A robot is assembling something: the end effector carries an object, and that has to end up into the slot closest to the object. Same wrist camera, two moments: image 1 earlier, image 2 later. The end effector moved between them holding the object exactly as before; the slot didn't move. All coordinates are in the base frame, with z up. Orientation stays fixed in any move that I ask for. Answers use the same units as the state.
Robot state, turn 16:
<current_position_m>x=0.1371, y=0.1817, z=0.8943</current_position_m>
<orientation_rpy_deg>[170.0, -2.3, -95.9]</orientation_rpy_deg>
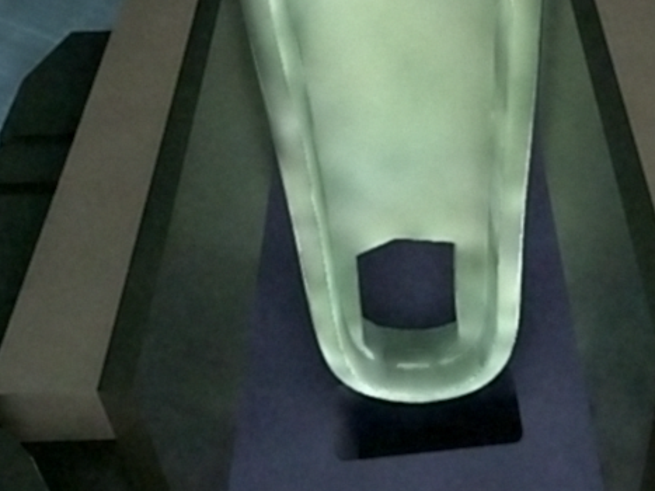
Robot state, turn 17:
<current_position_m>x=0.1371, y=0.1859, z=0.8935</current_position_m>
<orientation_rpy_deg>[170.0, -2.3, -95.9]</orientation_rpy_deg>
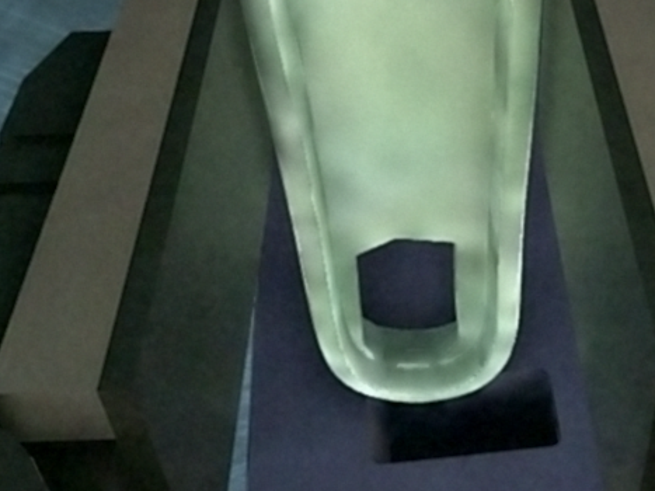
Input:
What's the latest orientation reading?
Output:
[170.0, -2.3, -95.9]
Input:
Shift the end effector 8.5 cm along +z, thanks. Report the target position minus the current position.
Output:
x=0.0000, y=0.0000, z=0.0850
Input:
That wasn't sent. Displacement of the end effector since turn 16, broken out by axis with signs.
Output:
x=0.0000, y=0.0042, z=-0.0008
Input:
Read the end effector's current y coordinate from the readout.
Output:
0.1859 m
